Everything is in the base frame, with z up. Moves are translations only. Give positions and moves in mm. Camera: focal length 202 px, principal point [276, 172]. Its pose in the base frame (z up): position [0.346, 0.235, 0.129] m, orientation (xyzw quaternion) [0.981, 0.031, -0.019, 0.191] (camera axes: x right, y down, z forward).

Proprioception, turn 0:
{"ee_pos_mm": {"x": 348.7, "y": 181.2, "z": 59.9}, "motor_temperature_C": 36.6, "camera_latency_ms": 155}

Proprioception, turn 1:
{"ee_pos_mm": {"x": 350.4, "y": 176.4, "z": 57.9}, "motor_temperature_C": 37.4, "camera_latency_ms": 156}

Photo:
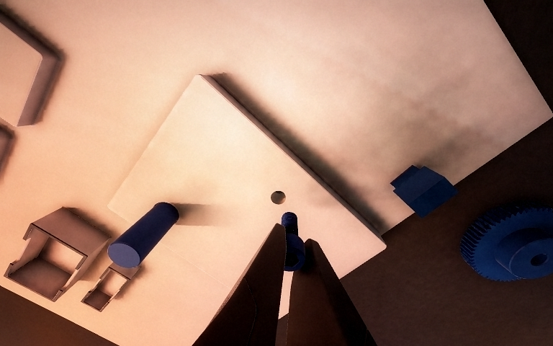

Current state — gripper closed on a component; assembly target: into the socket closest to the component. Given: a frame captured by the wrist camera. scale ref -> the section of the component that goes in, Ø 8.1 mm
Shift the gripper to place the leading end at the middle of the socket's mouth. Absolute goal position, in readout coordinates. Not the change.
{"x": 343.9, "y": 177.9, "z": 40.3}

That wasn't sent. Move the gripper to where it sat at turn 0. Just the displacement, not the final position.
{"x": -1.7, "y": 4.8, "z": 2.0}

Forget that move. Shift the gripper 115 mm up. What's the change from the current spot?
{"x": 0.0, "y": 0.0, "z": 115.0}
